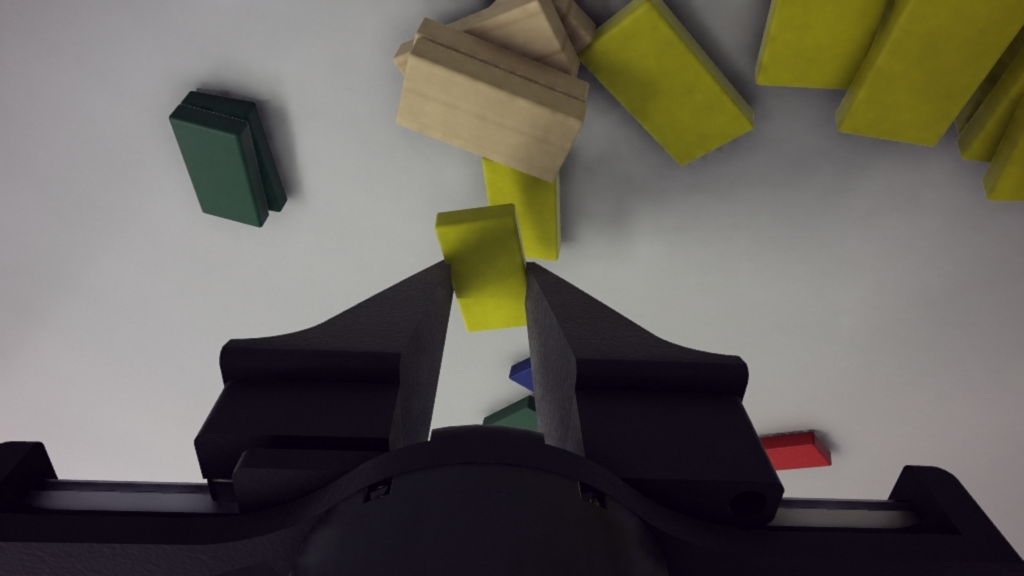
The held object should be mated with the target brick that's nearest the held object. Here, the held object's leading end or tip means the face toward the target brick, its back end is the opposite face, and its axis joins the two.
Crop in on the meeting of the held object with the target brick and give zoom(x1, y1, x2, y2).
zoom(390, 110, 650, 370)
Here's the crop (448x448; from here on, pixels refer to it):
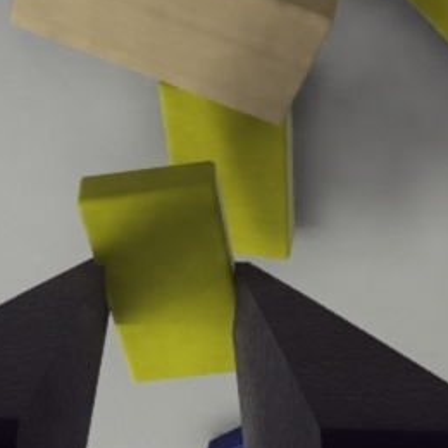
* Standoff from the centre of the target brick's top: 21 mm
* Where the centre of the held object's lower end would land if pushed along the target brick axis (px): (198, 174)
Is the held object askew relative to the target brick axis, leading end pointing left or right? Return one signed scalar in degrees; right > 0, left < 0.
-10
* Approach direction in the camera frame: [0.21, -0.78, 0.59]
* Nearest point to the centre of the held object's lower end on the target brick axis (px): (200, 271)
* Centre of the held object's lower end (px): (171, 265)
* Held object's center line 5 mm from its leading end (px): (170, 286)
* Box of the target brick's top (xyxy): [155, 83, 286, 262]
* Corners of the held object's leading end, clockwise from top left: (78, 174), (214, 156), (251, 343), (134, 356)
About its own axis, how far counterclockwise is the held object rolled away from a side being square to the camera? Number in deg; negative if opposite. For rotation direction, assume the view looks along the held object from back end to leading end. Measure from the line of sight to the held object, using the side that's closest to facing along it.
12
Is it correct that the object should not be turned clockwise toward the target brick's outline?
No
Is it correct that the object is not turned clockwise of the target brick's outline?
Yes
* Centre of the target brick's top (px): (225, 179)
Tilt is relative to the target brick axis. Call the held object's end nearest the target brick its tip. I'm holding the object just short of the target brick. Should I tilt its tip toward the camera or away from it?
Toward the camera.
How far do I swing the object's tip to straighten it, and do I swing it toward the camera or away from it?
10°, toward the camera
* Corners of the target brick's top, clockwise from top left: (155, 83), (286, 97), (286, 262), (175, 248)
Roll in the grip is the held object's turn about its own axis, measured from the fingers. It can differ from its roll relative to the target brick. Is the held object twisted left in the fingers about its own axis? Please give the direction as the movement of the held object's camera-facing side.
Yes
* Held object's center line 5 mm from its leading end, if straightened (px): (164, 288)
